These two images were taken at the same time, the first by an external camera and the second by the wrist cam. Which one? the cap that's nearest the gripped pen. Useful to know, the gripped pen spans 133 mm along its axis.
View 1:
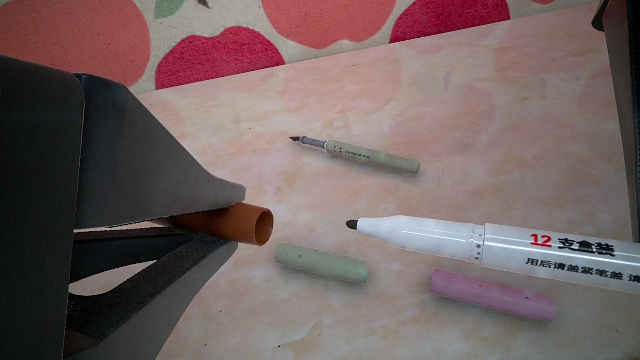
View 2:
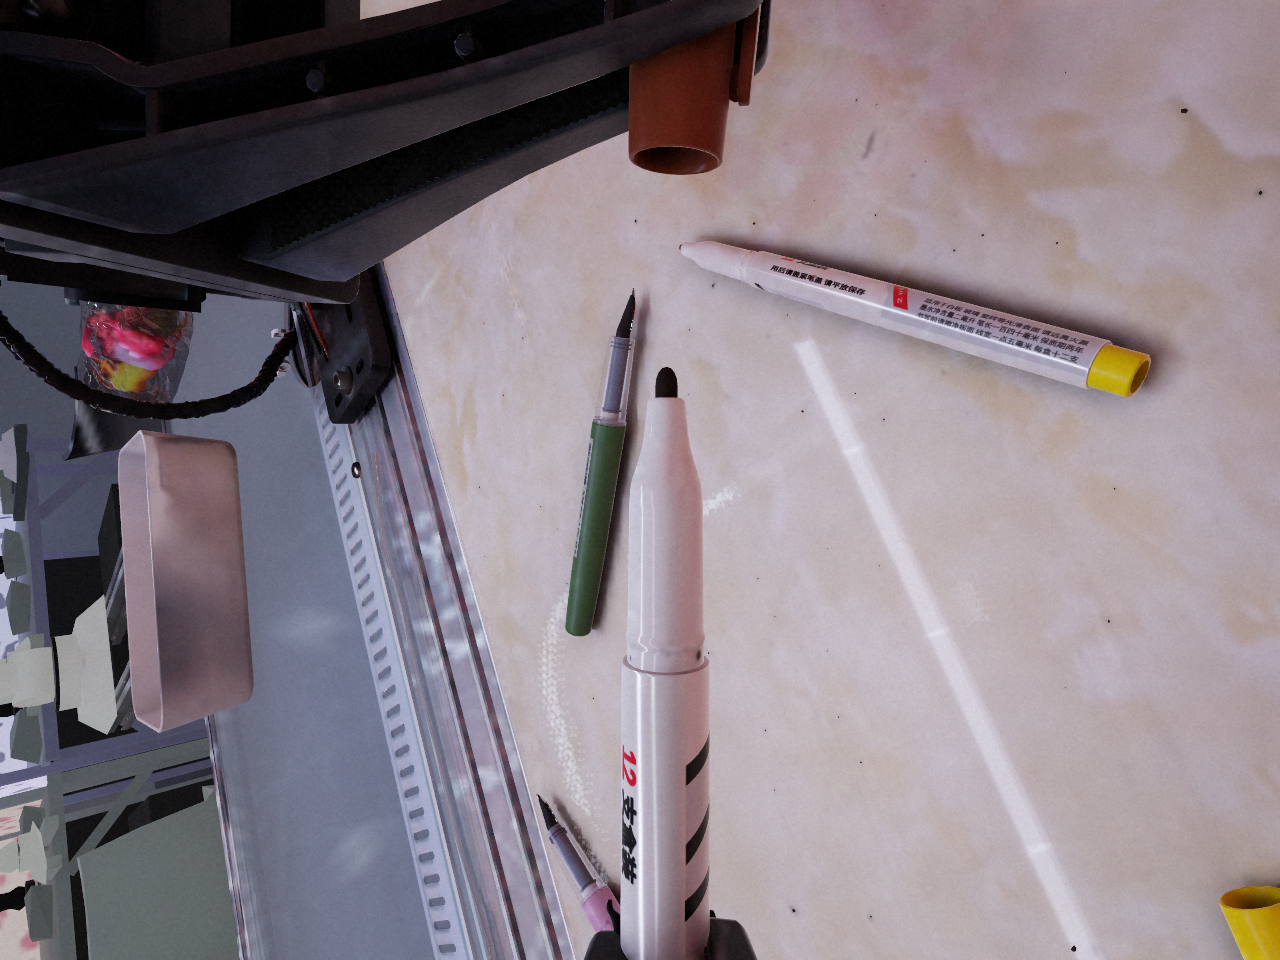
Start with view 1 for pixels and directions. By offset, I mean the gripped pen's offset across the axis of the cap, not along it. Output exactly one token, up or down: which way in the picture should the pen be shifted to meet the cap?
down
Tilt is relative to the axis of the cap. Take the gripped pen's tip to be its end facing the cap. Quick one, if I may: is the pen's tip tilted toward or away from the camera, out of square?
Toward
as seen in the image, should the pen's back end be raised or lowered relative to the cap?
it should be lowered.
